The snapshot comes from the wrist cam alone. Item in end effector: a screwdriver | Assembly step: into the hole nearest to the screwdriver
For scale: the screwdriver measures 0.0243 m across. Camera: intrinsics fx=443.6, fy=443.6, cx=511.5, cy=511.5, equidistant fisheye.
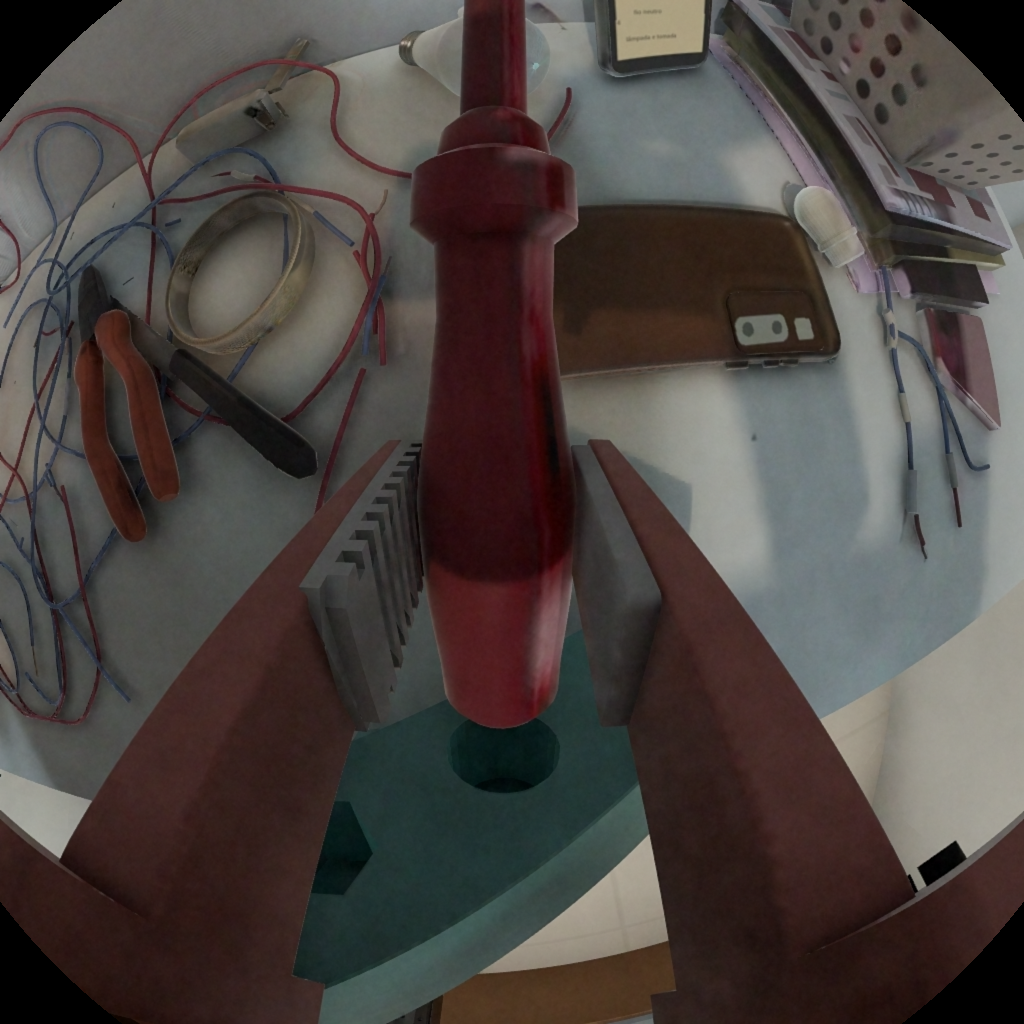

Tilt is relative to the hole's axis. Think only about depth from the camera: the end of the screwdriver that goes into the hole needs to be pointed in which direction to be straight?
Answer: Toward the camera
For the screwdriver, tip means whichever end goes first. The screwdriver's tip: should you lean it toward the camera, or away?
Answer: toward
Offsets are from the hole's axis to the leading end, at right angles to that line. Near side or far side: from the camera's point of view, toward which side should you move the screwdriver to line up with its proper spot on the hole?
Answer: Near side
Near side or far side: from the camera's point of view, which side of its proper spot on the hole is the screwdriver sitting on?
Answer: Far side
